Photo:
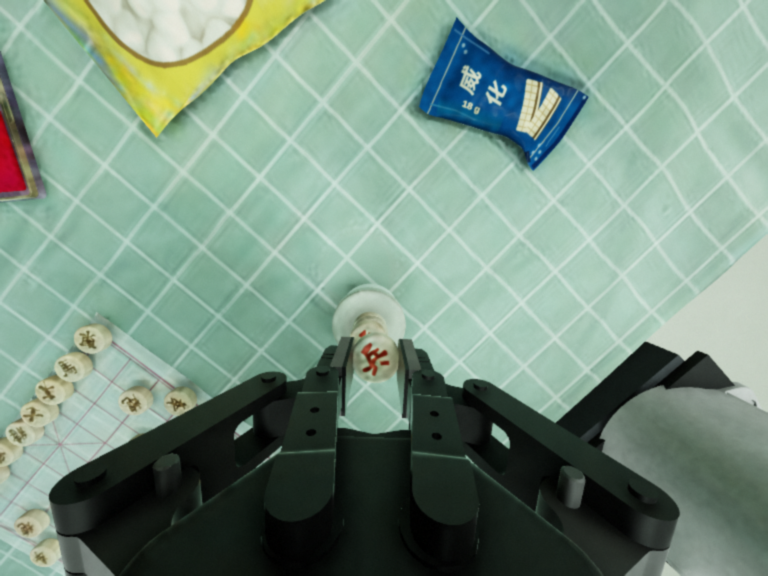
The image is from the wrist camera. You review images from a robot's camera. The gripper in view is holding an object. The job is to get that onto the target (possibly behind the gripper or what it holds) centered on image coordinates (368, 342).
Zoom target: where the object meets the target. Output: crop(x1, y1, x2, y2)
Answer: crop(330, 280, 450, 400)
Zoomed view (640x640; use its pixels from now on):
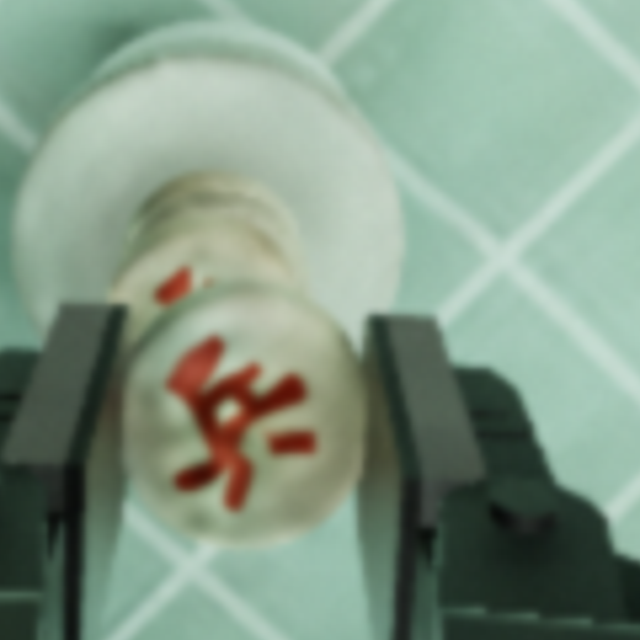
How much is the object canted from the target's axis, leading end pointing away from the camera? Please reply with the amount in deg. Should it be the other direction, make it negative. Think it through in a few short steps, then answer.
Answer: If it were straight, the object would be seen about 24° from end-on
It's seen about 16° from end-on
Its rear end leans 24 - 16 = 8° toward the camera, so its leading end points away from the camera
Final answer: 8
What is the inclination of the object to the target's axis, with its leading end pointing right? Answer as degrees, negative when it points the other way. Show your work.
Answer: Leading end at (244, 398)
10 mm back along its center line: (244, 426)
If it were straight, that would be at (244, 441)
The difference has a component of 0.7 px left
At about 10.45 px/mm, that's 0.7 / 10.45 = 0.1 mm
Its rear end leans asin(0.1 / 10) = 1° that way, so its leading end points right
Final answer: 1
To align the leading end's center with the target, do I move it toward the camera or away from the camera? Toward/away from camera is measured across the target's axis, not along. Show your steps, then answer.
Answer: Leading end at (244, 398), target at (205, 333)
Gap along the axis ≈ 30.0 mm
Pushed straight on, it lands at (244, 295)
Its miss has a component of 39.3 px toward the camera
Scale that way ≈ 7.83 px/mm
Offset = 39.3 / 7.83 = 5.0 mm
Final answer: away
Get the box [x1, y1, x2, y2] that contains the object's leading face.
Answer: [121, 276, 366, 518]
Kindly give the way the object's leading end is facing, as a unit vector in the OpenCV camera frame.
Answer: [-0.03, -0.05, 1.00]
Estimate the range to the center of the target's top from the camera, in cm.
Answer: 19.3 cm
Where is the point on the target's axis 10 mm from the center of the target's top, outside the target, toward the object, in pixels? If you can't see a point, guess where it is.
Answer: (202, 366)
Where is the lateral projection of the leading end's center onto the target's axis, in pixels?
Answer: (197, 442)
